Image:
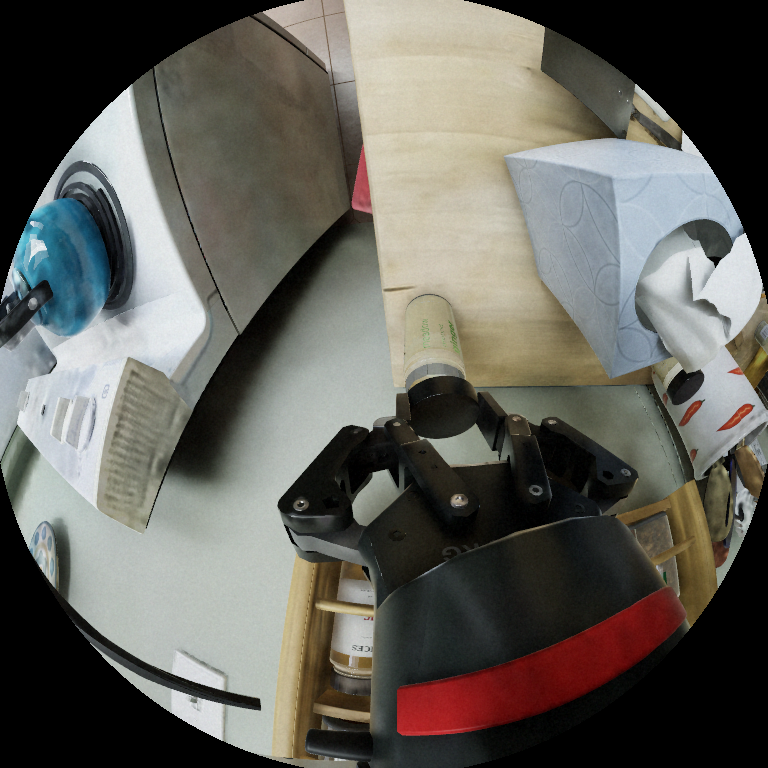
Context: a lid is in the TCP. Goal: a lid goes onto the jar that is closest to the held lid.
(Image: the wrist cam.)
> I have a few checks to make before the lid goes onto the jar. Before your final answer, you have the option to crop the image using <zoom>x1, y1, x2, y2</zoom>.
<zoom>370, 320, 520, 470</zoom>
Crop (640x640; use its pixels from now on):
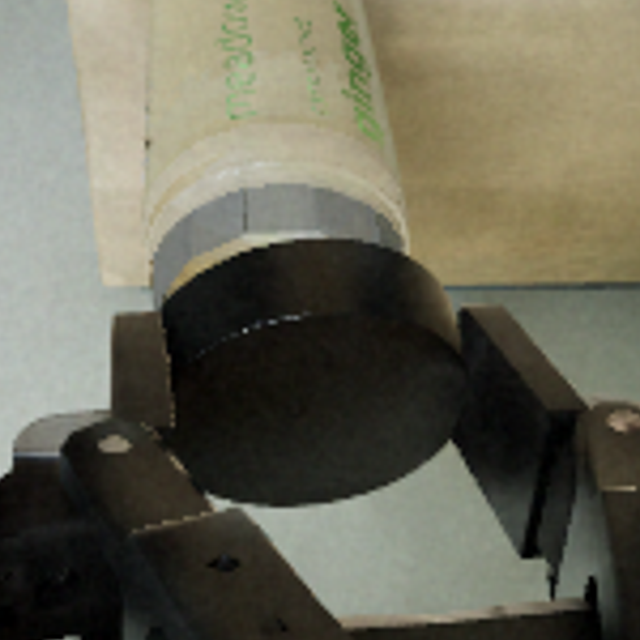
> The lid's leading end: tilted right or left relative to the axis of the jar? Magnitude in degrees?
4° left
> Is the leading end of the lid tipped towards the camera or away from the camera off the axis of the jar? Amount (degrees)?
1° away
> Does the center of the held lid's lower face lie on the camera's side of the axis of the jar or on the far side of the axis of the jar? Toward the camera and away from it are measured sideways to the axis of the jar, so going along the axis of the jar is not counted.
camera's side
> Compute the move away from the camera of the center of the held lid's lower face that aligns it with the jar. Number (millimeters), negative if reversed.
4
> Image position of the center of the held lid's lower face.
(300, 349)
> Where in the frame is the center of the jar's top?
(281, 316)
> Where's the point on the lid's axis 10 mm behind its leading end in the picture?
(308, 400)
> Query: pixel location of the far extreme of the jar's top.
(286, 393)
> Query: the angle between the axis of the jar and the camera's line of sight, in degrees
50
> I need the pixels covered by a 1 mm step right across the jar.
6.1
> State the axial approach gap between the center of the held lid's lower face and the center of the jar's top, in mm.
10
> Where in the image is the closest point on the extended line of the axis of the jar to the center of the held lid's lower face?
(284, 364)
